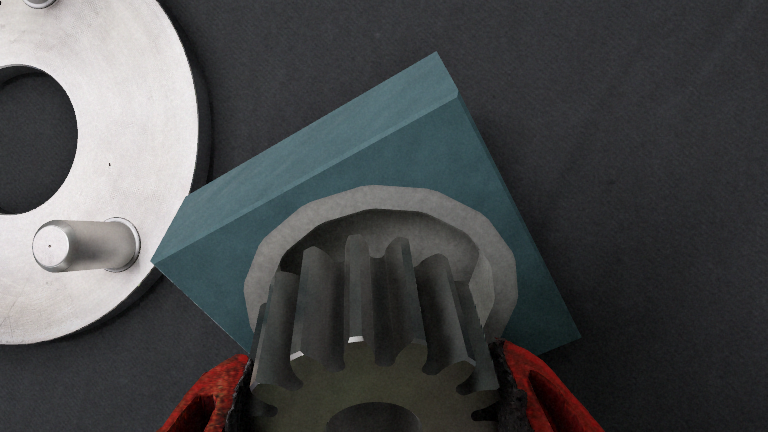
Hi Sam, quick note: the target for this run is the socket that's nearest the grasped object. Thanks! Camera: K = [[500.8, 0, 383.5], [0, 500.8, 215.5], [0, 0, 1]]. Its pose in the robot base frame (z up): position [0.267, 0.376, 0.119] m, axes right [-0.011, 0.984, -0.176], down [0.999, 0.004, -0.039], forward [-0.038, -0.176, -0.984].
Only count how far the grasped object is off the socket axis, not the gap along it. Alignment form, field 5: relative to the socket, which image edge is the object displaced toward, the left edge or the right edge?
Left edge
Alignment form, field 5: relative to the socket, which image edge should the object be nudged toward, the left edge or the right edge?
Right edge
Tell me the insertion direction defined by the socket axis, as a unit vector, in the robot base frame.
[-0.57, -0.21, -0.80]
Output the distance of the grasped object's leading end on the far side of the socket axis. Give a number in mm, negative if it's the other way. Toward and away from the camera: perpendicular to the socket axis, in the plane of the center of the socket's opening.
0
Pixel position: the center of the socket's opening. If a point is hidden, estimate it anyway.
(383, 304)
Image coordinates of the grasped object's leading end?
(368, 320)
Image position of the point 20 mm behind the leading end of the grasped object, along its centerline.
(371, 405)
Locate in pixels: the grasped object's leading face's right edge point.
(473, 313)
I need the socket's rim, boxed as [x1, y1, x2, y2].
[270, 209, 493, 379]
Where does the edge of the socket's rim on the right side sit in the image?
(494, 296)
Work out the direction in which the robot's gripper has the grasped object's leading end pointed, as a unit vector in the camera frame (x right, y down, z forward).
[-0.06, -0.54, 0.84]
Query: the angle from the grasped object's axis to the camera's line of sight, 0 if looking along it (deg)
44.2°
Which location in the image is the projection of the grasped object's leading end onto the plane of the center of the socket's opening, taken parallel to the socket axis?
(367, 306)
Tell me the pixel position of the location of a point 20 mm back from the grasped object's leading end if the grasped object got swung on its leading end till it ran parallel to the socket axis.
(371, 405)
